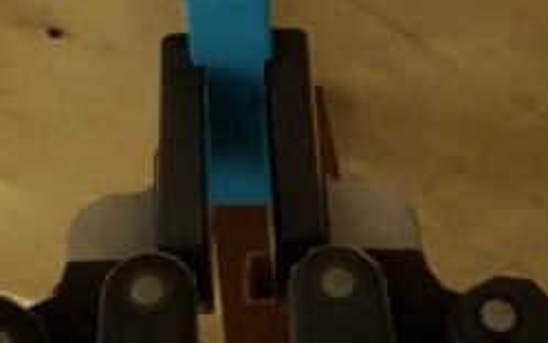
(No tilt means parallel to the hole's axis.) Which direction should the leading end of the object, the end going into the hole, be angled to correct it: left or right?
right
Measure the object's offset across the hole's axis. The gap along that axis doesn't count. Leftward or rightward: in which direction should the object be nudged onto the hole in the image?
Rightward
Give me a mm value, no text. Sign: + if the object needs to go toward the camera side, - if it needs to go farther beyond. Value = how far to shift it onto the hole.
2.7
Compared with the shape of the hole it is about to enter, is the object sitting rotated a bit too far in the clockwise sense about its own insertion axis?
Yes
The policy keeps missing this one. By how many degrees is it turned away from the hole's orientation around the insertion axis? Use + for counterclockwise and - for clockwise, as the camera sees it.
-6°
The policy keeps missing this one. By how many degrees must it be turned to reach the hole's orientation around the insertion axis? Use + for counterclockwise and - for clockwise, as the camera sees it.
6°
